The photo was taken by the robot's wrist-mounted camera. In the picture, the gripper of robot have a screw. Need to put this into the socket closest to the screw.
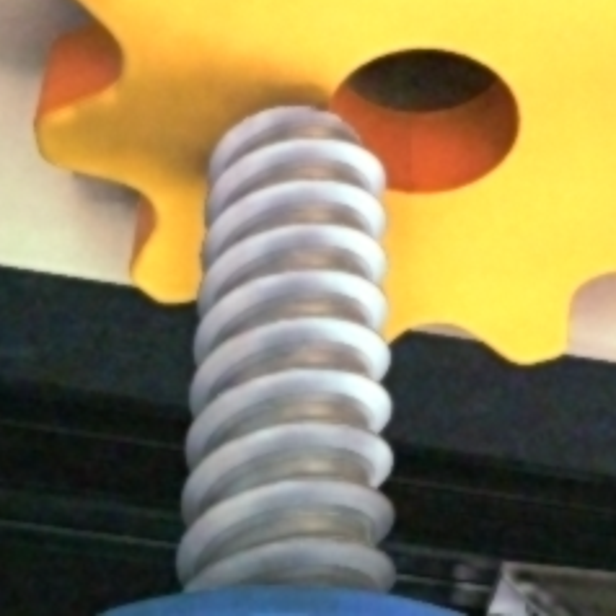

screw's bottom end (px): (288, 162)
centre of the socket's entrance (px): (422, 124)
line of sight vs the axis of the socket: 41°
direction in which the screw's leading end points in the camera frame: [-0.05, -0.65, 0.76]
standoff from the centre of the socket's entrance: 1.8 mm
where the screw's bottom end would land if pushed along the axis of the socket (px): (289, 145)

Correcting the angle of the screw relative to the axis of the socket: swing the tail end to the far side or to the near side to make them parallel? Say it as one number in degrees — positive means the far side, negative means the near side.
0

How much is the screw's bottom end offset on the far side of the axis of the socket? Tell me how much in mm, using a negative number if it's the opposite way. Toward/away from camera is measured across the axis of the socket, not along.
2.1

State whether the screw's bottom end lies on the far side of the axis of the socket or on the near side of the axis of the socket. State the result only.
far side
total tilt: 1°
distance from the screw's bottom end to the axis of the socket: 9.5 mm
